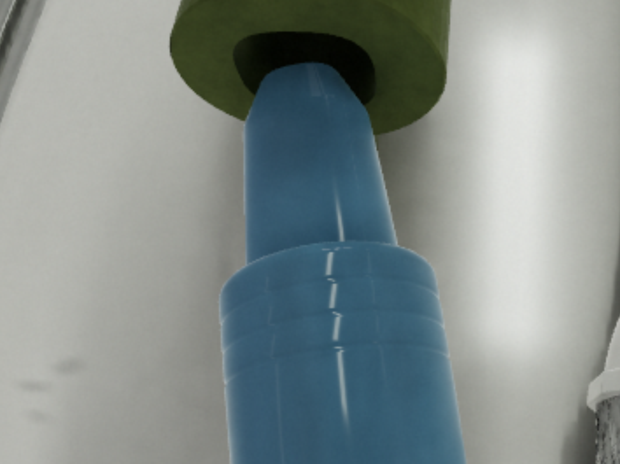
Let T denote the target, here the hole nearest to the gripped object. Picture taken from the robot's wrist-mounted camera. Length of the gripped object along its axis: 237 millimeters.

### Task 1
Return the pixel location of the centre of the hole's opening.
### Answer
[305, 73]
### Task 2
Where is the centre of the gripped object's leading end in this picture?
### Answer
[303, 91]
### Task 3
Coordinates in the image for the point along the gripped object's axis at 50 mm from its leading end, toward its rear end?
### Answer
[337, 379]
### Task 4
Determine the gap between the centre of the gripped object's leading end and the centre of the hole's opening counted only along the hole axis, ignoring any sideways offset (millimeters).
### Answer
2.1 mm
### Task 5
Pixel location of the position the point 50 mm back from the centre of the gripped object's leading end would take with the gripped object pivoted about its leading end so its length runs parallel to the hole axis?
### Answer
[255, 382]
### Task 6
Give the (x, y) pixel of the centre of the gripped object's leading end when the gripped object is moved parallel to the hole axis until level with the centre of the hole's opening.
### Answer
[305, 81]
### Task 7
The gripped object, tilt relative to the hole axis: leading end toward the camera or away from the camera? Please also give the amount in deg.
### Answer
Away, 6°
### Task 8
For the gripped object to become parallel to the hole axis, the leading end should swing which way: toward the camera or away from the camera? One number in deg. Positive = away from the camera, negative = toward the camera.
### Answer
-6
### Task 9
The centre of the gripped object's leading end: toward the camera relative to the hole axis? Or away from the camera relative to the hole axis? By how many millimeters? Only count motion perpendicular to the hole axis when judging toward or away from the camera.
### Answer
Away, 2.5 mm
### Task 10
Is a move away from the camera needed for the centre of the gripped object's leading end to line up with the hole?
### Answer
No
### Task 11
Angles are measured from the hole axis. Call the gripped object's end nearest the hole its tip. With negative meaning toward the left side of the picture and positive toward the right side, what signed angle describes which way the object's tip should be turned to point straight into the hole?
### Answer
+13°
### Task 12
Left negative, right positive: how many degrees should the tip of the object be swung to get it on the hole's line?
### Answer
13°
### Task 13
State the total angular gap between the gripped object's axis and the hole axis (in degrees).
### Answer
15°
